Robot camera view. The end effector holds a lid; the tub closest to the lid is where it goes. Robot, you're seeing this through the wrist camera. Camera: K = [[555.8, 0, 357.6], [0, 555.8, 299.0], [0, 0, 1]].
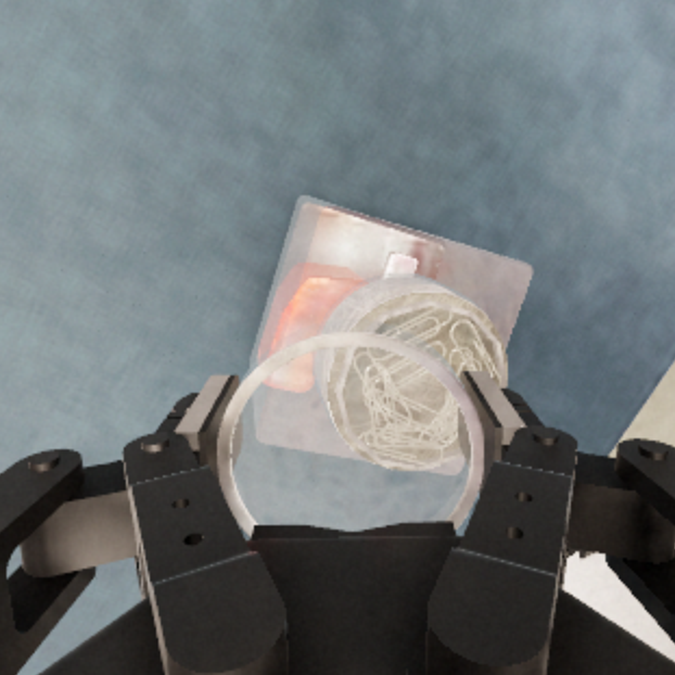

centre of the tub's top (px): [425, 389]
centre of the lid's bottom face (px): [351, 437]
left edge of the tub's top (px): [336, 396]
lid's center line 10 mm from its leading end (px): [351, 457]
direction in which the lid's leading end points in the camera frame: [-0.02, -0.22, 0.98]
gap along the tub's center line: 26.8 mm
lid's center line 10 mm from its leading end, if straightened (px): [359, 457]
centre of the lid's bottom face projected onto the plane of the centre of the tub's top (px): [332, 396]

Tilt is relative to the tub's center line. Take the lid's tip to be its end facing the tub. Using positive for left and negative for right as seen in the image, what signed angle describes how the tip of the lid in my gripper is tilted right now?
-11°

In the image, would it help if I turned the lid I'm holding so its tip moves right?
No

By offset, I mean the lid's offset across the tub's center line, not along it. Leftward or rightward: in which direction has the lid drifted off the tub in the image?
Leftward

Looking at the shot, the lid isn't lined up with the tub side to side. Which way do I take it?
Right
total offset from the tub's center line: 28.7 mm
